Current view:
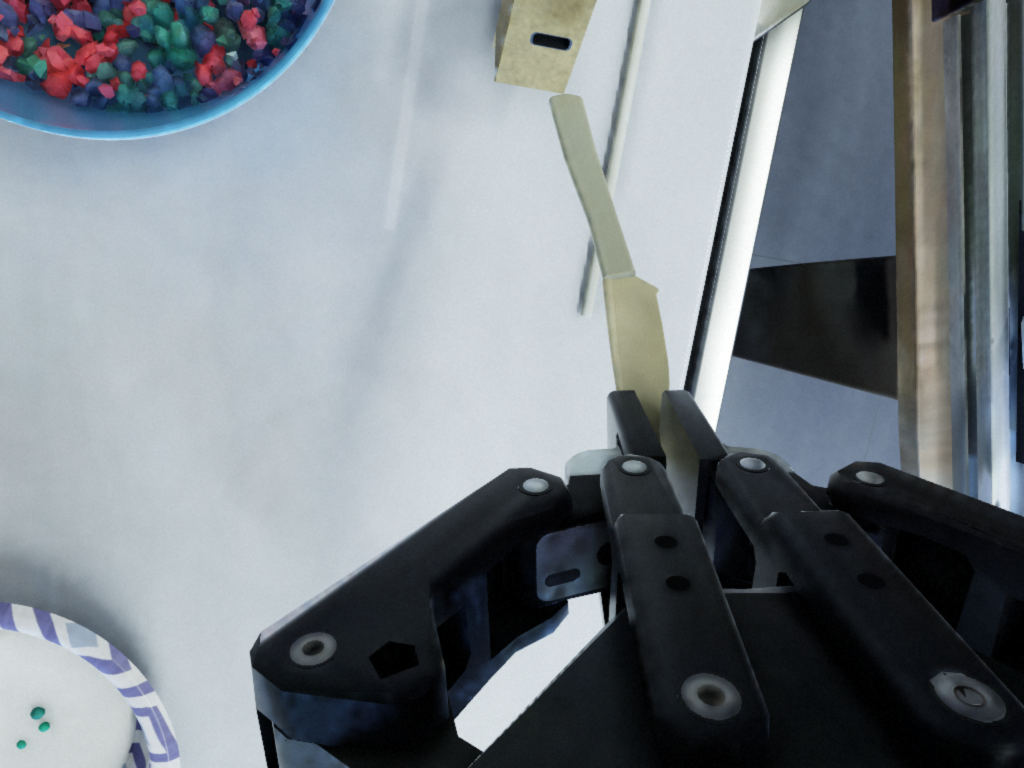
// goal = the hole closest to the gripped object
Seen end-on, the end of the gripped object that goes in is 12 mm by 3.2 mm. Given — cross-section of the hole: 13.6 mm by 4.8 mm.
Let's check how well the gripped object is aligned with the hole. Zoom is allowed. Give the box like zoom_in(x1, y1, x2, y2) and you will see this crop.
zoom_in(430, 0, 670, 240)
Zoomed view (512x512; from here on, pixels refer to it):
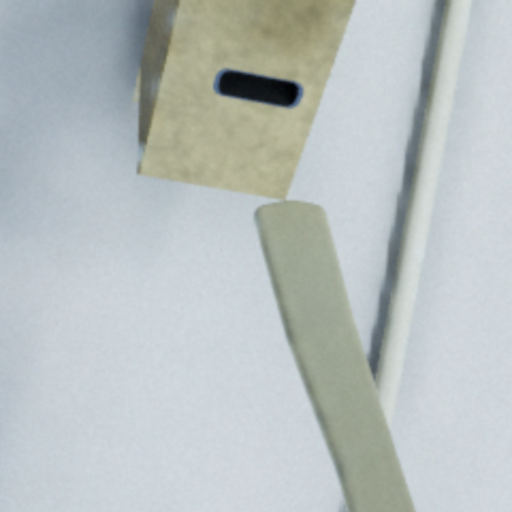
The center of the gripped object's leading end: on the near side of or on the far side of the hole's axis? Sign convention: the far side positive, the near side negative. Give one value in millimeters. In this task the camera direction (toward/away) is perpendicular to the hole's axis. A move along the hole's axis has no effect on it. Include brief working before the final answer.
Leading end at (286, 205), hole at (258, 88)
Gap along the axis ≈ 25.4 mm
Pushed straight in, it lands at (284, 93)
Its miss has a component of 5.9 px to the far side
Scale that way ≈ 5.05 px/mm
Offset = 5.9 / 5.05 = 1.2 mm
Answer: 1.2
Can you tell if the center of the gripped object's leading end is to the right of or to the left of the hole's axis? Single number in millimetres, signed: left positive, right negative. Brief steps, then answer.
Leading end at (286, 205), hole at (258, 88)
Gap along the axis ≈ 25.4 mm
Pushed straight in, it lands at (284, 93)
Its miss has a component of 25.7 px right
Scale that way ≈ 5.95 px/mm
Offset = 25.7 / 5.95 = 4.3 mm
Answer: -4.3
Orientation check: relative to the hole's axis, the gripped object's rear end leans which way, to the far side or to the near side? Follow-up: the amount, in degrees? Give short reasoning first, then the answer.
If it were straight, the gripped object would be seen about 44° from end-on
It's seen about 37° from end-on
Its rear end leans 44 - 37 = 7° to the near side, so its leading end points to the far side
Answer: near side, 7 degrees
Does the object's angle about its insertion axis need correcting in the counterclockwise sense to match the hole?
No.
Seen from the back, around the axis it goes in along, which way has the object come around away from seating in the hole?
Counterclockwise
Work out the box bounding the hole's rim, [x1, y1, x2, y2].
[218, 71, 298, 105]
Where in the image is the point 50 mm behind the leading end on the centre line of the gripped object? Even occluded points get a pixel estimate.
(336, 422)
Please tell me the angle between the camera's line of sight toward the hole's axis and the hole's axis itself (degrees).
40 degrees
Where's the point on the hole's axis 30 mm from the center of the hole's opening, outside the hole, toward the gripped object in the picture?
(260, 222)
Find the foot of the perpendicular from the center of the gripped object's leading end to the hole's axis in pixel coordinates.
(260, 201)
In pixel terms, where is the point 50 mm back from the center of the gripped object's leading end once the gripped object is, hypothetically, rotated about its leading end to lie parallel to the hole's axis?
(293, 456)
